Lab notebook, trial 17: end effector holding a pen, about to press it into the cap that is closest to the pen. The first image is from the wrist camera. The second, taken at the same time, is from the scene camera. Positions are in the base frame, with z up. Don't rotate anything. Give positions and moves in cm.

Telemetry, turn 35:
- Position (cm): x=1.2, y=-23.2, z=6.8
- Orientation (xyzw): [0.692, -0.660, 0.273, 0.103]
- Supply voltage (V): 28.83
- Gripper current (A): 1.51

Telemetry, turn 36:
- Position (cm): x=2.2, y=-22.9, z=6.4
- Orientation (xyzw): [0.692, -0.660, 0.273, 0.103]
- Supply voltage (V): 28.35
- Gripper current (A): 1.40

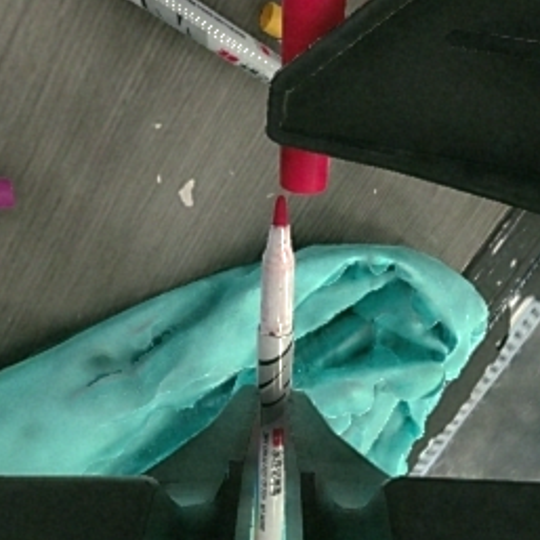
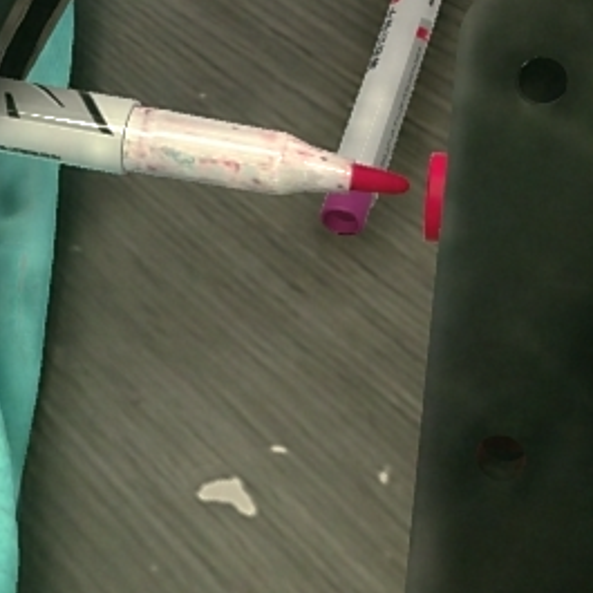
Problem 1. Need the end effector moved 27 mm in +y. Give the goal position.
x=2.2, y=-20.2, z=6.4
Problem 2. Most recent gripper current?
1.40 A
